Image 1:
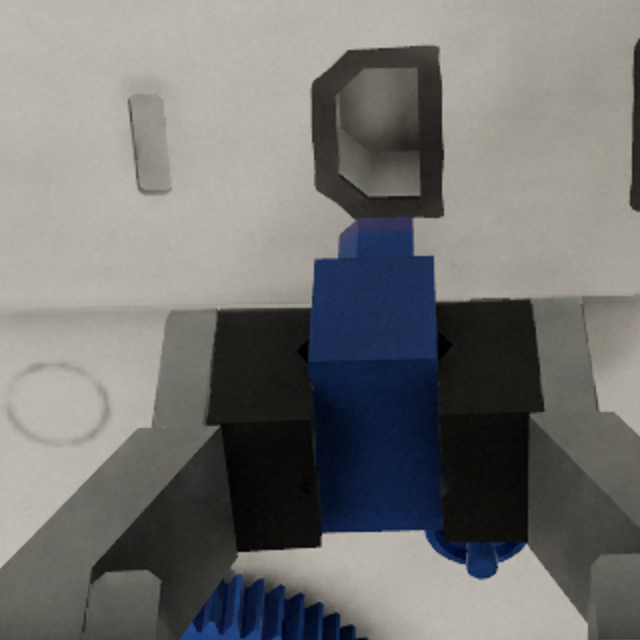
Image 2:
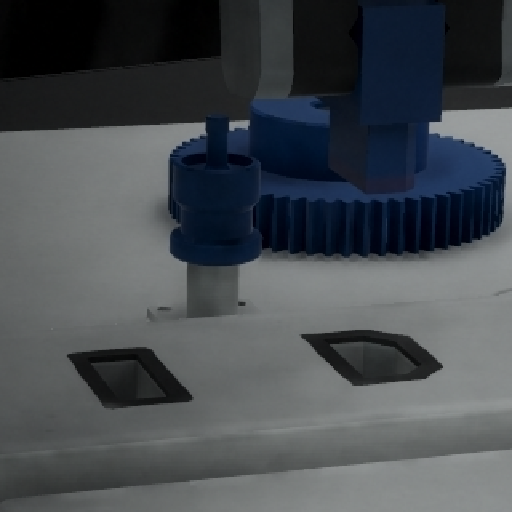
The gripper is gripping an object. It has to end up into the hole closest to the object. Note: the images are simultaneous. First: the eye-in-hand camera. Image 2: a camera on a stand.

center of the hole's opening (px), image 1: x=378, y=135
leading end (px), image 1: x=378, y=282
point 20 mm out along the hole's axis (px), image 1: x=377, y=227
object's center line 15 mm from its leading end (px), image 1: x=377, y=370
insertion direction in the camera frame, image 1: [0.00, -0.45, 0.89]
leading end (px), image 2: x=373, y=179
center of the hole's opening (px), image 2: x=375, y=355
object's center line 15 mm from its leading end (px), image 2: x=375, y=76
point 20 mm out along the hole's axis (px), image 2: x=379, y=222
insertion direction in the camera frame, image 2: [-0.04, 0.95, 0.30]
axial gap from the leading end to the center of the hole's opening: 25 mm
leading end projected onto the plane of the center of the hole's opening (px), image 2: x=368, y=348
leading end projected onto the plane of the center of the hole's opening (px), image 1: x=378, y=160
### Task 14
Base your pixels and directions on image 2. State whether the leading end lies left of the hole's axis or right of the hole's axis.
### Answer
left
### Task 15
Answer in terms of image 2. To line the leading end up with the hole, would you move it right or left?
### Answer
right
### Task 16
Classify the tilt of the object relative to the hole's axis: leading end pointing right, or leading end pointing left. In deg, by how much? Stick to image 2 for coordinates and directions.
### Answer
0 degrees
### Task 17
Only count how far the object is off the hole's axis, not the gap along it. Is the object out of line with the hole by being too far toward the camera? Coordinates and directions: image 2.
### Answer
No
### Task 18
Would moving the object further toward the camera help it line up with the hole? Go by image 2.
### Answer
Yes
